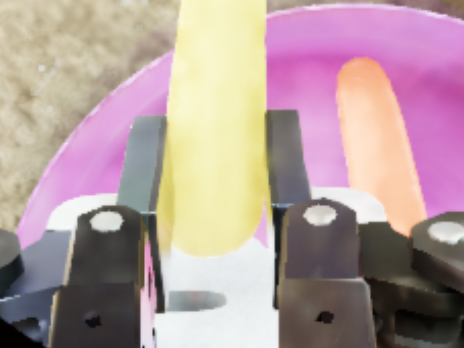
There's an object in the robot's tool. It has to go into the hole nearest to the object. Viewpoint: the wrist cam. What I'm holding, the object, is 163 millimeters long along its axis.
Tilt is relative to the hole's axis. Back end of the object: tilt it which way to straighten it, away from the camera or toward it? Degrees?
Toward the camera, 2°
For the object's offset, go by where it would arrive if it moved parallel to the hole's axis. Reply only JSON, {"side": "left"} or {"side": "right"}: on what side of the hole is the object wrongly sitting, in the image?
{"side": "right"}
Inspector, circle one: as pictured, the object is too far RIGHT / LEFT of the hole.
Right
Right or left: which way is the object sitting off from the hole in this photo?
right
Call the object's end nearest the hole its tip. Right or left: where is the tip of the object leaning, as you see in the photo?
right
